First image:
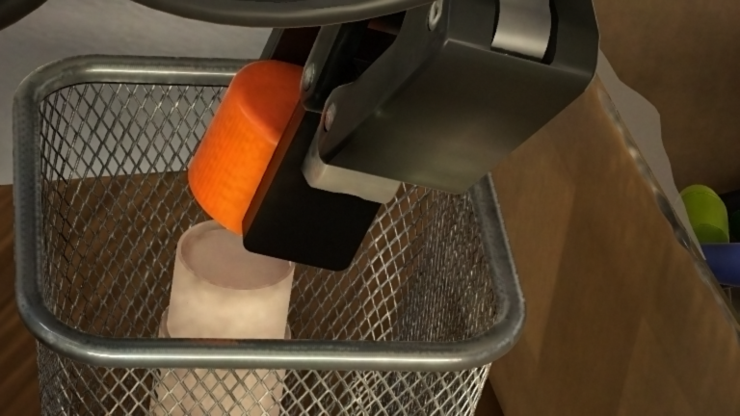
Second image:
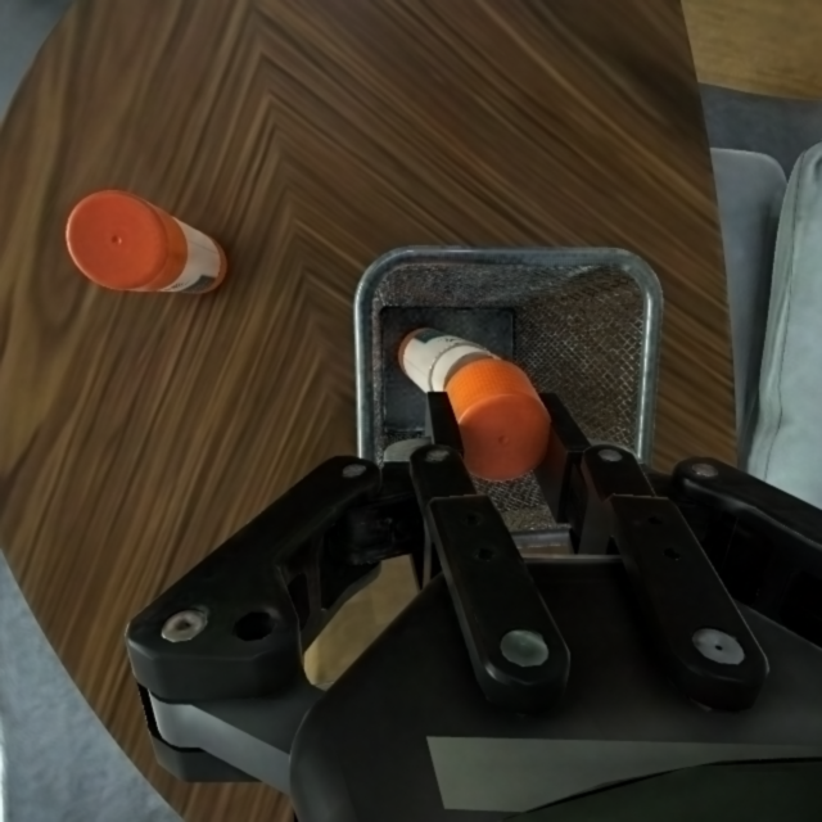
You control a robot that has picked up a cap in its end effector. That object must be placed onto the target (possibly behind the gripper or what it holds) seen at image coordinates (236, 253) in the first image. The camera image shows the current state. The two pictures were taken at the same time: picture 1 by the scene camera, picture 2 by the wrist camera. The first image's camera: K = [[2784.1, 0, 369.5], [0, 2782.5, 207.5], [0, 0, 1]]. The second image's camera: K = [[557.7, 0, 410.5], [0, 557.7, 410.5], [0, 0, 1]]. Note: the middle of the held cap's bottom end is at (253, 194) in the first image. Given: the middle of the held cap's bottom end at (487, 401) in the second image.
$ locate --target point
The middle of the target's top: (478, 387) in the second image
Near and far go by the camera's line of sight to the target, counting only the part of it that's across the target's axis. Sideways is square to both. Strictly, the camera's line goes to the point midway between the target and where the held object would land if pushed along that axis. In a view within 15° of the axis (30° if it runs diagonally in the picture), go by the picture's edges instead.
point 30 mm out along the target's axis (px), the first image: (252, 129)
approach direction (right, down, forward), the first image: [-0.13, 0.81, 0.57]
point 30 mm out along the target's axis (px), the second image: (508, 404)
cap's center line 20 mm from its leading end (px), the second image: (500, 432)
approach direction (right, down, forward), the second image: [-0.16, -0.20, 0.97]
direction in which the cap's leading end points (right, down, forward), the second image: [-0.05, -0.44, 0.90]
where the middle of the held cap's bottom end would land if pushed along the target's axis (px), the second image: (474, 392)
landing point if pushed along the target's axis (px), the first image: (245, 258)

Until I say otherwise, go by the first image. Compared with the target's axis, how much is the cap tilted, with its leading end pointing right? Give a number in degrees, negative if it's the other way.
-15

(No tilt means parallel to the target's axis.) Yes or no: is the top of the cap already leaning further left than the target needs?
no

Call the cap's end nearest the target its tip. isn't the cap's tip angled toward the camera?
no

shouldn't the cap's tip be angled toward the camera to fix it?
yes

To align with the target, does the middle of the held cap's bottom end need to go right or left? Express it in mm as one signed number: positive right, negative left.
-2

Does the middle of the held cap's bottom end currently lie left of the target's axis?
no

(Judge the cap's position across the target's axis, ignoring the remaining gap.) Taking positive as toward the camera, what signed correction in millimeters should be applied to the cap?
-1 mm

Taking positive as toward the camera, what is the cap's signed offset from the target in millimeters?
+1 mm

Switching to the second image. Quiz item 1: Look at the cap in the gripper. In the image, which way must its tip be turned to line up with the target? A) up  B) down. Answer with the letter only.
B

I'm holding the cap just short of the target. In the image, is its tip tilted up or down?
Up
